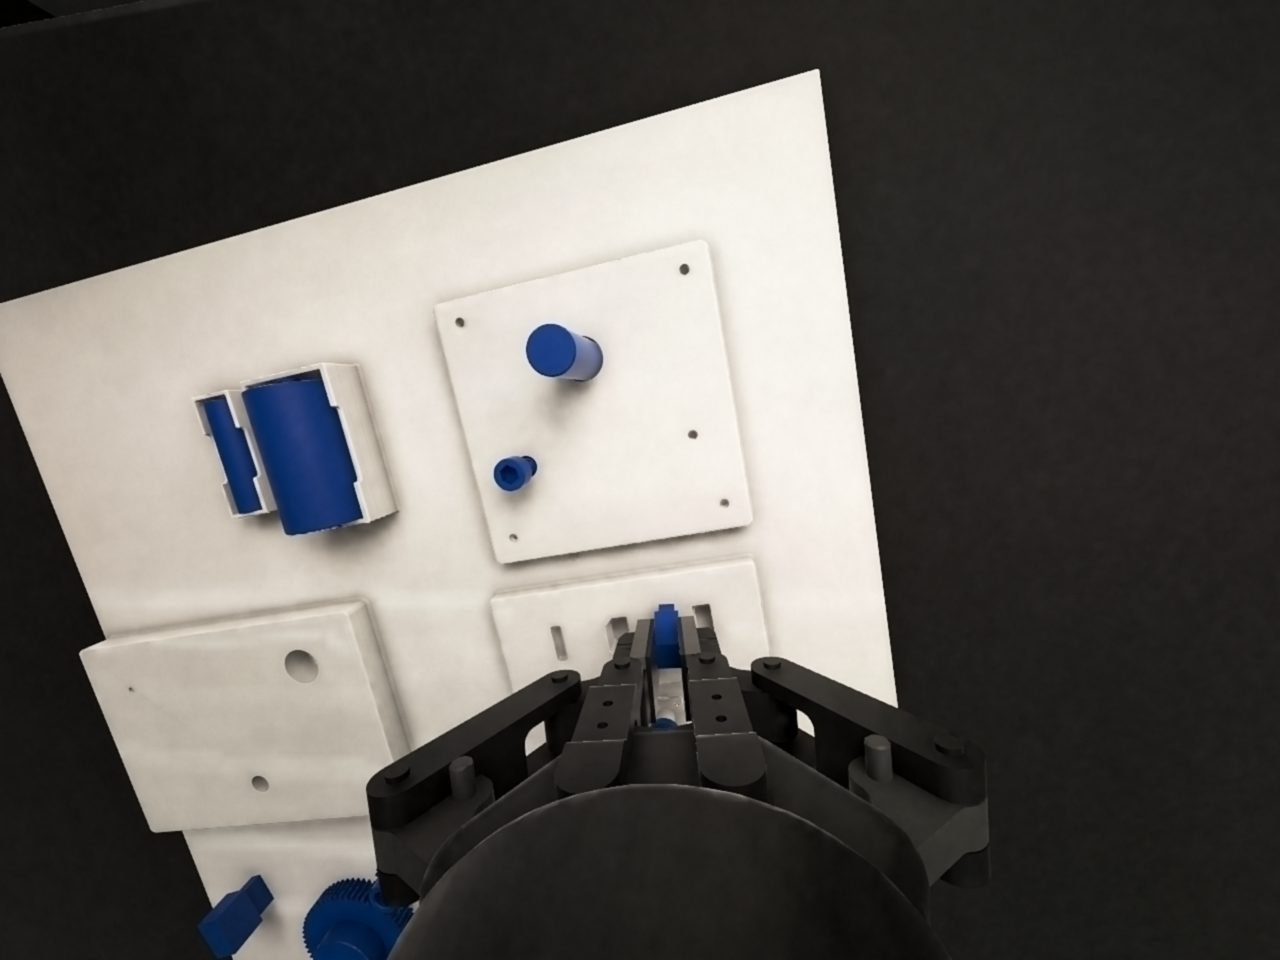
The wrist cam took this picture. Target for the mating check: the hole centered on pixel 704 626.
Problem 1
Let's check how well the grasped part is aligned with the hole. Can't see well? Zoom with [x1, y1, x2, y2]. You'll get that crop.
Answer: [590, 560, 760, 730]
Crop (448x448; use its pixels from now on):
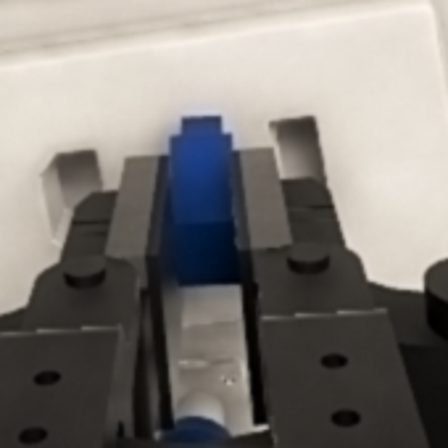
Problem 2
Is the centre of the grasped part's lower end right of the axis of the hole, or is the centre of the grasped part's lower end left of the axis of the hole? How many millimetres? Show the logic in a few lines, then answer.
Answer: Leading end at (205, 169), hole at (301, 175)
Gap along the axis ≈ 2.0 mm
Pushed straight in, it lands at (205, 163)
Its miss has a component of 96.6 px left
Scale that way ≈ 6.27 px/mm
Offset = 96.6 / 6.27 = 15.4 mm
Final answer: 15.4 mm left
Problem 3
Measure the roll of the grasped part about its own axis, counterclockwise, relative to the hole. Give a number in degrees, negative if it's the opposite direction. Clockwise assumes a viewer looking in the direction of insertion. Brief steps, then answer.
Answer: Across its leading end, its midline runs from (184, 170) to (225, 168)
Matched to the hole, that would run from (185, 172) to (225, 166)
So it's rolled about 7° clockwise
Final answer: -7
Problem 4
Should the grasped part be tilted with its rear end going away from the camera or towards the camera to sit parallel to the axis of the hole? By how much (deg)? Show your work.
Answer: If it were straight, the grasped part would be seen about 27° from end-on
It's seen about 26° from end-on
Its rear end leans 27 - 26 = 1° towards the camera, so its leading end points away from the camera
Final answer: 1 degree away
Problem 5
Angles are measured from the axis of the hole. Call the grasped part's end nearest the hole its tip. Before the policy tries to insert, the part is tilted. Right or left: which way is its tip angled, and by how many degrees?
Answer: Left, 4 degrees
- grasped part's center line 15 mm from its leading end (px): (205, 215)
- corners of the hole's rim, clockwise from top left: (267, 122), (315, 115), (335, 228), (289, 234)
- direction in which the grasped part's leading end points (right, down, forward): [0.05, -0.16, 0.99]
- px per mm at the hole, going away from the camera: 5.8
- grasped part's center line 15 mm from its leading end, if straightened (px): (199, 217)
